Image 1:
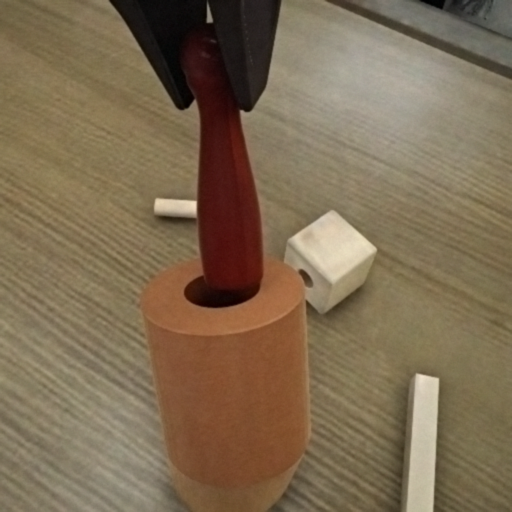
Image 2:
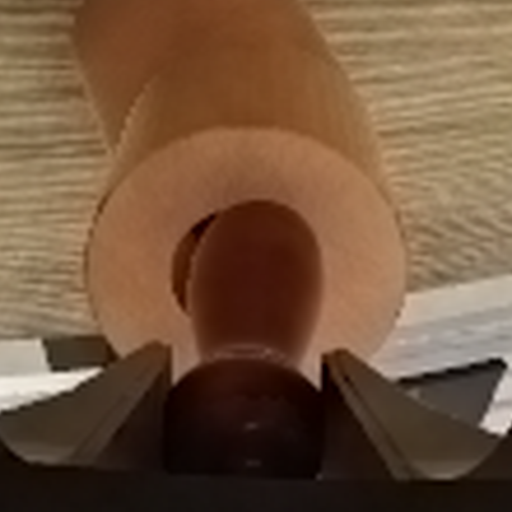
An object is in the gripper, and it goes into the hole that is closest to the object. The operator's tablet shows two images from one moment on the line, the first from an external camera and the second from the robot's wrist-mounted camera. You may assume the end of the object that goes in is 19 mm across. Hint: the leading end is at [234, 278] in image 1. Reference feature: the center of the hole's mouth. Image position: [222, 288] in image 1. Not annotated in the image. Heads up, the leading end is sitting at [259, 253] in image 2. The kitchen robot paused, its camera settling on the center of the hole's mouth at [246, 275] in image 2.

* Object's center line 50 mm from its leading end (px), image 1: [219, 108]
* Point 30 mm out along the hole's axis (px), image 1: [211, 192]
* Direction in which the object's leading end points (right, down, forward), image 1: [0.06, 0.92, 0.38]
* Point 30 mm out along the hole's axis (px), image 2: [243, 362]
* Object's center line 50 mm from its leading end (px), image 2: [250, 388]
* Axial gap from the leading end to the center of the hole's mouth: 1 mm
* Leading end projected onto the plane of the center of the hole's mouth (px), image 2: [259, 249]
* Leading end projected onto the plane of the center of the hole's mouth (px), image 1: [234, 282]
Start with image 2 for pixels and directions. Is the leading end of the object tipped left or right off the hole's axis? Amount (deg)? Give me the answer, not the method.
Right, 1.0 degrees
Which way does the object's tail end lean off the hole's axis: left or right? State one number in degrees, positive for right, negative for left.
-1.0
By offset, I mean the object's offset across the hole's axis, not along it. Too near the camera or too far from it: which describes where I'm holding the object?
Too near the camera.
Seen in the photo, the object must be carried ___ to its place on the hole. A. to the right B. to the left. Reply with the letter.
B
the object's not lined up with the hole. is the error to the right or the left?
to the right
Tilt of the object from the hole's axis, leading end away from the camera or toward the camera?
Away
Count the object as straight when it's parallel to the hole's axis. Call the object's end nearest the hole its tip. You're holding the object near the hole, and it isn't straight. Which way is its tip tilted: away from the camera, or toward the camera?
away
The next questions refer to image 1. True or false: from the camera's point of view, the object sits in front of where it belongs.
False
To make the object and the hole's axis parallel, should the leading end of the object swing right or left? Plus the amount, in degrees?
Right, 0.7 degrees
